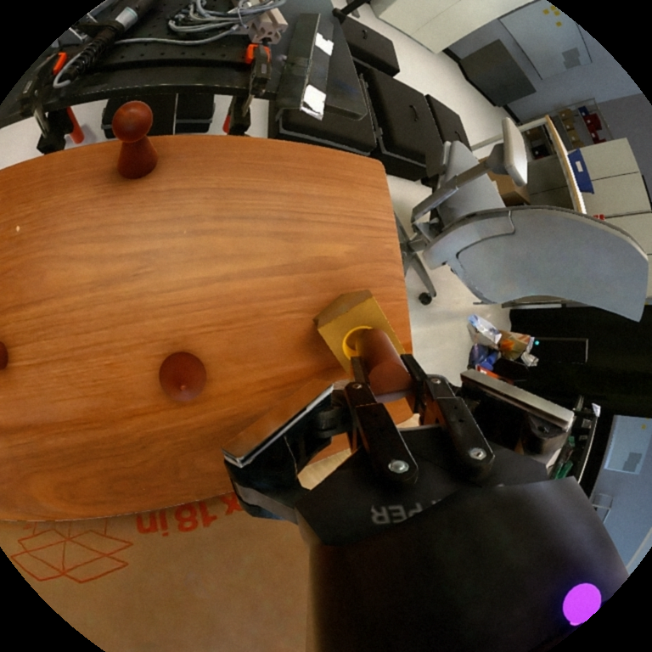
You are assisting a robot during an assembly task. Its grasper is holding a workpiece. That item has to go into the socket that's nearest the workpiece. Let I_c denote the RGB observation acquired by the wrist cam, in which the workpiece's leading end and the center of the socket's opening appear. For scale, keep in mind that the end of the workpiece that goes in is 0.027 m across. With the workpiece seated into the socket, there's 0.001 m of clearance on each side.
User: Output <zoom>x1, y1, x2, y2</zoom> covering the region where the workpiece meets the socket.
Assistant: <zoom>310, 290, 440, 420</zoom>
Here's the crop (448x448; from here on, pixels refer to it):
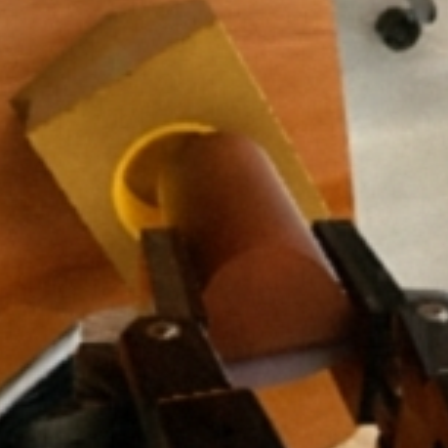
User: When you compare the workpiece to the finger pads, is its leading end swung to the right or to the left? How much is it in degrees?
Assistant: 1° right
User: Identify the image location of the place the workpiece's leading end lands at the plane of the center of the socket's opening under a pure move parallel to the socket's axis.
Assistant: (213, 177)
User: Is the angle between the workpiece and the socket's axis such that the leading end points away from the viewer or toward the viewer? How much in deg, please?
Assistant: 1° away
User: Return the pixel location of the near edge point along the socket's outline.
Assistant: (165, 133)
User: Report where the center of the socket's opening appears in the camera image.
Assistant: (183, 190)
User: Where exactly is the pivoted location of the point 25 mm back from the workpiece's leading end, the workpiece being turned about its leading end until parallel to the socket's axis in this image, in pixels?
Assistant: (232, 233)
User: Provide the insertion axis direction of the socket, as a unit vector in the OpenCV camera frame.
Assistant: [0.03, -0.30, 0.95]
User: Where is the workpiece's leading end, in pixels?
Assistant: (217, 188)
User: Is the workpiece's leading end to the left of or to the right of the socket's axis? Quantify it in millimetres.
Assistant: 7.6 mm right
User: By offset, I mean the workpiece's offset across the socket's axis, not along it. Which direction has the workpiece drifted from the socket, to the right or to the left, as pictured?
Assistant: It has drifted to the right.
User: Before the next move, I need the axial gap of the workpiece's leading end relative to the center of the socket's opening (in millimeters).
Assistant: 6.7
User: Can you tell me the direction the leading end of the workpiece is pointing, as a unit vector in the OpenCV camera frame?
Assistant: [0.04, -0.28, 0.96]
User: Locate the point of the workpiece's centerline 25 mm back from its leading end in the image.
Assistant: (232, 230)
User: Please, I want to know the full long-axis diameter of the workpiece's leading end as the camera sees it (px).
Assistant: 119
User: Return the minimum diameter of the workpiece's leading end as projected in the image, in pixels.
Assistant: 111
